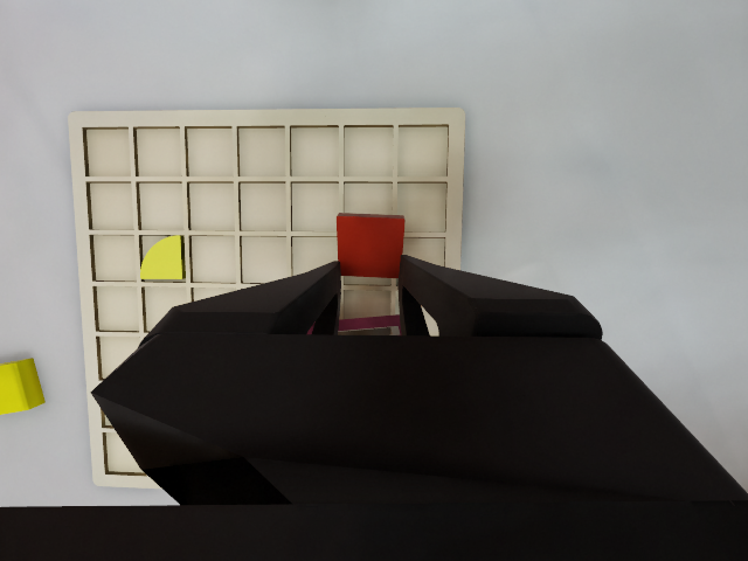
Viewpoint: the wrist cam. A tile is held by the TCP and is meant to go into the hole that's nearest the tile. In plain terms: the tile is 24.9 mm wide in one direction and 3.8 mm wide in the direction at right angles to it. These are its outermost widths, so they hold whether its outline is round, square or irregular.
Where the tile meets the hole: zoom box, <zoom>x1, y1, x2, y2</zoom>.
<zoom>270, 170, 460, 360</zoom>
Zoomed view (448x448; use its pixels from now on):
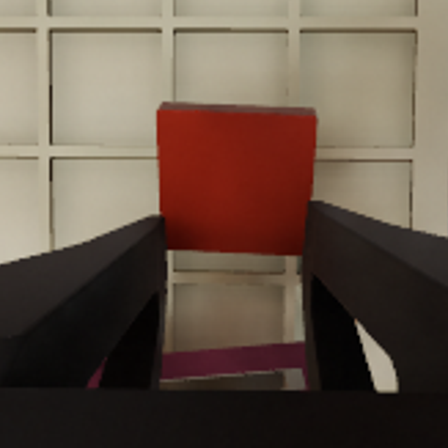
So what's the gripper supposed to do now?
Tilt the tile's back end 3° left, pivoting on its leading end. Twist it 9° counterclockwise, as seen from its back end. Shift the tile 5 mm left and 11 mm toward the camera. Then push it straight in.
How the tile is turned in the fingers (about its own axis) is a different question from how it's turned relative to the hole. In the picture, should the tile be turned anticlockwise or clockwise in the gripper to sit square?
anticlockwise
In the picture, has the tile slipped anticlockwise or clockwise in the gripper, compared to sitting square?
clockwise
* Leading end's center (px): (234, 248)
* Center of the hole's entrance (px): (212, 386)
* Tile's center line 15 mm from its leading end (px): (236, 167)
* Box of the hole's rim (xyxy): [138, 371, 287, 401]
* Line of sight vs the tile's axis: 60°
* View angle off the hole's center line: 49°
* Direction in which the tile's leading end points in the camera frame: [-0.02, 0.86, 0.51]
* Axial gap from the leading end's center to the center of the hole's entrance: 21 mm
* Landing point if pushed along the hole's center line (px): (239, 346)
